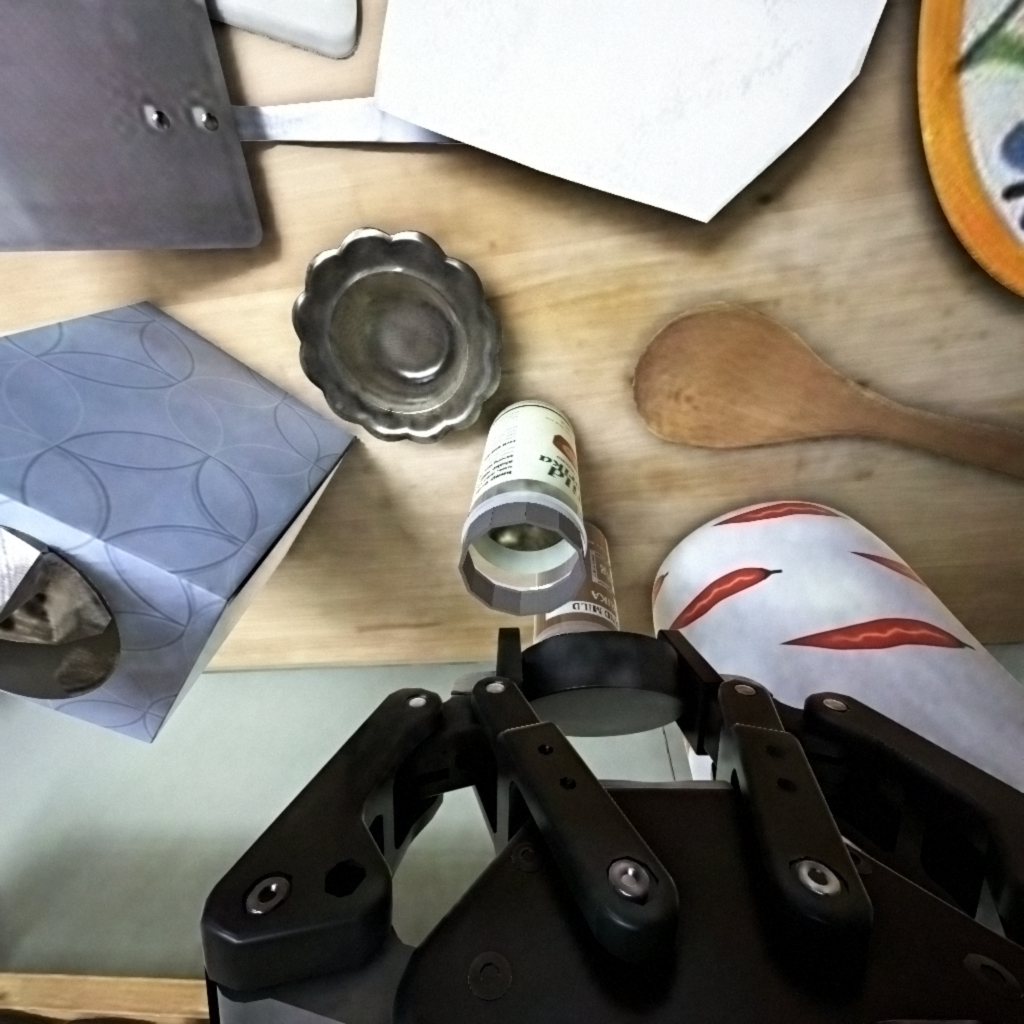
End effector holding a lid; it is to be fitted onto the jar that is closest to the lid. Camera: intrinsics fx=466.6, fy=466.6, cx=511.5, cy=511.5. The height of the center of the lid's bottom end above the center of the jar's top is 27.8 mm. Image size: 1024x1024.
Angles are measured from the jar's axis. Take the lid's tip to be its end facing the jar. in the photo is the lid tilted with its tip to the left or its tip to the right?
left
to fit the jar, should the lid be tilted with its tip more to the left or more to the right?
right
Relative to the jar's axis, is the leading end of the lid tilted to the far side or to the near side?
Near side
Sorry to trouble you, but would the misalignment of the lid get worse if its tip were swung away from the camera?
No
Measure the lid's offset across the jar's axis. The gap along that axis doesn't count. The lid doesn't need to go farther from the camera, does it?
No, it doesn't.
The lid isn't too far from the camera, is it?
Yes, it is.
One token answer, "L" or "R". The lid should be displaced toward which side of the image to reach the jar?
L
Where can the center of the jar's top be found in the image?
(522, 571)
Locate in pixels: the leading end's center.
(593, 665)
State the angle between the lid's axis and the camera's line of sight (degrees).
69
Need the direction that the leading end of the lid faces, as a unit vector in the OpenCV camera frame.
[0.00, -0.78, 0.63]
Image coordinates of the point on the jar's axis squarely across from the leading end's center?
(518, 632)
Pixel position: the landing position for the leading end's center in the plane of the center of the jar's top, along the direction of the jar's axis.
(587, 601)
